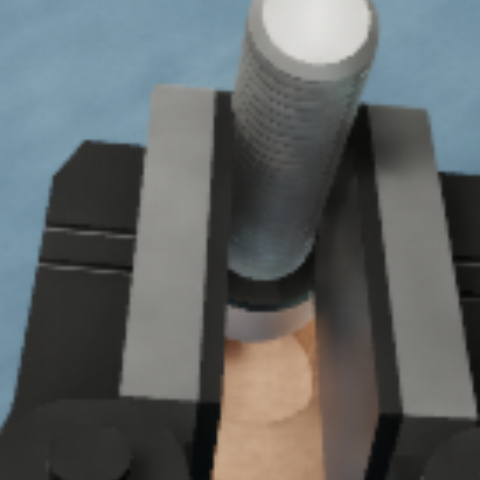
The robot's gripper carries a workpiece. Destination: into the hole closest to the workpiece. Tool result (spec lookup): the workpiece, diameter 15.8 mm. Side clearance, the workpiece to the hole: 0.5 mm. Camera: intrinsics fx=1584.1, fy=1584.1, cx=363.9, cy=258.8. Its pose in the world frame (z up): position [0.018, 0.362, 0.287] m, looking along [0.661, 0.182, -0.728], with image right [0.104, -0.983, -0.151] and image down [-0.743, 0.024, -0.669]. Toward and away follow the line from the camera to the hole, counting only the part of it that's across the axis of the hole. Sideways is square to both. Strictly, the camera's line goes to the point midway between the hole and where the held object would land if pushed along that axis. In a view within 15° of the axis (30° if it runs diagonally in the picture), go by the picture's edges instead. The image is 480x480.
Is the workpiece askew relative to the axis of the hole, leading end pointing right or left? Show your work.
Leading end at (251, 271)
30 mm back along its center line: (285, 137)
If it were straight, that would be at (305, 142)
The difference has a component of 20.1 px left
At about 12.05 px/mm, that's 20.1 / 12.05 = 1.7 mm
Its rear end leans asin(1.7 / 30) = 3° that way, so its leading end points right
Answer: right
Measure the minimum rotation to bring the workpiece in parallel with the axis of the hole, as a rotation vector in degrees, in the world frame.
[3, 0, 1]
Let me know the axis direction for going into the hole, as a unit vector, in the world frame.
[0.31, 0.38, -0.87]
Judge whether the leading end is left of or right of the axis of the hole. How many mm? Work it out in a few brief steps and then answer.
Leading end at (251, 271), hole at (256, 349)
Gap along the axis ≈ 20.8 mm
Pushed straight in, it lands at (223, 337)
Its miss has a component of 34.8 px left
Scale that way ≈ 8.91 px/mm
Offset = 34.8 / 8.91 = 3.9 mm
Answer: left, 3.9 mm
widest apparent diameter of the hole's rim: 151 px
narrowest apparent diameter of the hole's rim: 141 px
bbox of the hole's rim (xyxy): [181, 279, 330, 422]
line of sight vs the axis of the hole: 20 degrees
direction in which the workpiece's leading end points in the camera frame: [-0.16, 0.38, 0.91]
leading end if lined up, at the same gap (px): (288, 285)
